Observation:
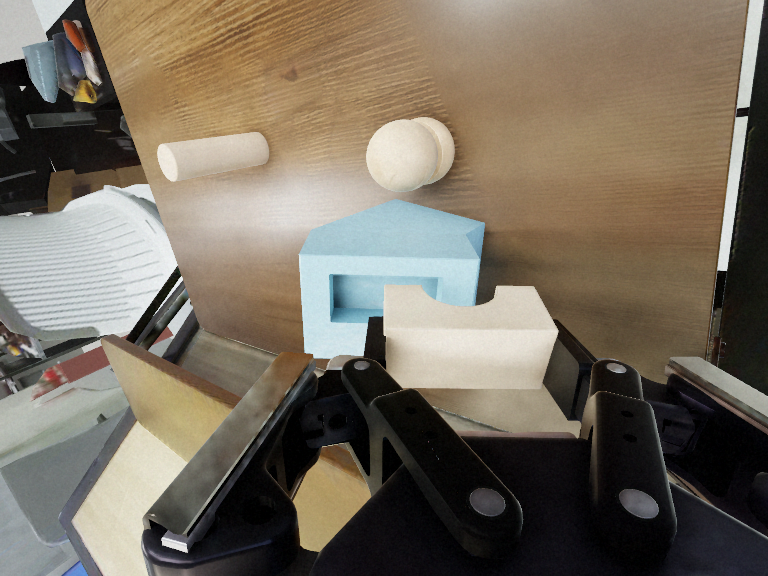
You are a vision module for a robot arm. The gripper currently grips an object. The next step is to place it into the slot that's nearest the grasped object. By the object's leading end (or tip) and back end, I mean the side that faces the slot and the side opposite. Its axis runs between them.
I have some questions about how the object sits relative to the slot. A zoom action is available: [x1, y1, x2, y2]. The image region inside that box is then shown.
[260, 50, 710, 500]
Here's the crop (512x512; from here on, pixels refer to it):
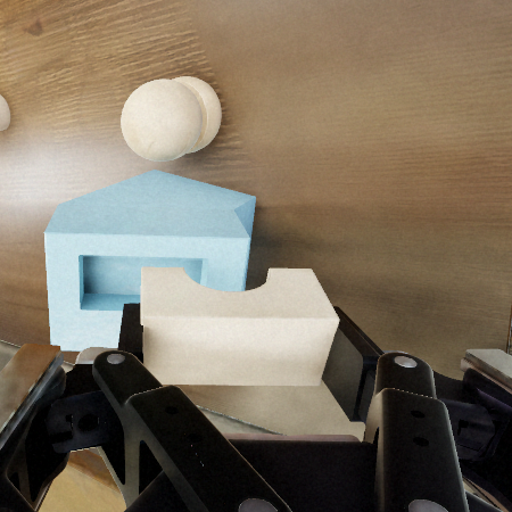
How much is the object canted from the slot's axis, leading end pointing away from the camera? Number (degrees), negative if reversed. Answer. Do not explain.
-7.1
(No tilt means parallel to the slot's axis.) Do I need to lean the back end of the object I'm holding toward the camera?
Yes.
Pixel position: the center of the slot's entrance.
(142, 284)
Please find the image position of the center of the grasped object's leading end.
(222, 299)
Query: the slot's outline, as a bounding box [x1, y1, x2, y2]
[78, 254, 209, 313]
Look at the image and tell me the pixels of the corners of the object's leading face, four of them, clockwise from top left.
(141, 265), (312, 267), (296, 330), (140, 328)
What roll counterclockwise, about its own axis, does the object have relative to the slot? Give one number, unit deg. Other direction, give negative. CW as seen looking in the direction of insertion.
1.2
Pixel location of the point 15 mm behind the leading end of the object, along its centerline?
(228, 325)
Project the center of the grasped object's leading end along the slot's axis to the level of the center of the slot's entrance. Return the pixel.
(205, 247)
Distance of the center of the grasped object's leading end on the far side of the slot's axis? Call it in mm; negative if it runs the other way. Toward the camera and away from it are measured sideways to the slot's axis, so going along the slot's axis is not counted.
-14.3
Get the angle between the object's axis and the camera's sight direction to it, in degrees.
37.7
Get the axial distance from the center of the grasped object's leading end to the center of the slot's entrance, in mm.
49.8
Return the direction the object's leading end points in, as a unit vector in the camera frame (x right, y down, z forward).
[0.00, -0.55, 0.84]
